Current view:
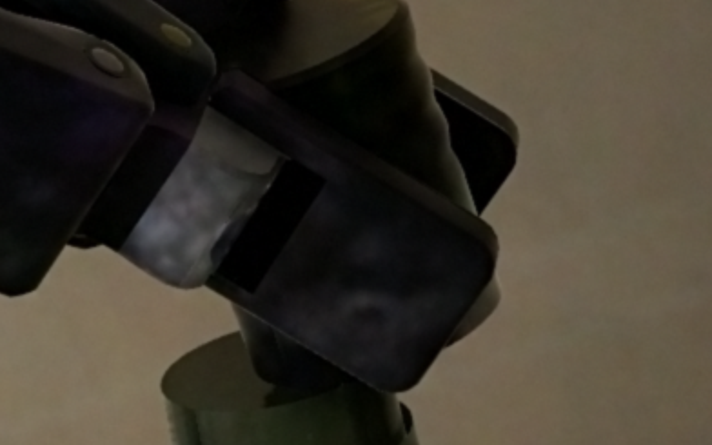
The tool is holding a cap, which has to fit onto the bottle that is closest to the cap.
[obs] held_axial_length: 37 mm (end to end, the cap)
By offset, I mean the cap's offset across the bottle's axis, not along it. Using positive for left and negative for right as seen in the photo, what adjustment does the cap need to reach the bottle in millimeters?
+13.1 mm

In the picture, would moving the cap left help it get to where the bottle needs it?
Yes

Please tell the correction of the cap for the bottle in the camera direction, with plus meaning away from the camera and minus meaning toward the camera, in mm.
+7.5 mm

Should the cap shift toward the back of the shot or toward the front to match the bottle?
Toward the back

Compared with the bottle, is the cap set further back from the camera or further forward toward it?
Further forward

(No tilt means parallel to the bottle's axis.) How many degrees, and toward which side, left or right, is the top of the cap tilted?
7 degrees, left

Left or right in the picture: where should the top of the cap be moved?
Right

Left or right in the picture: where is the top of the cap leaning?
Left
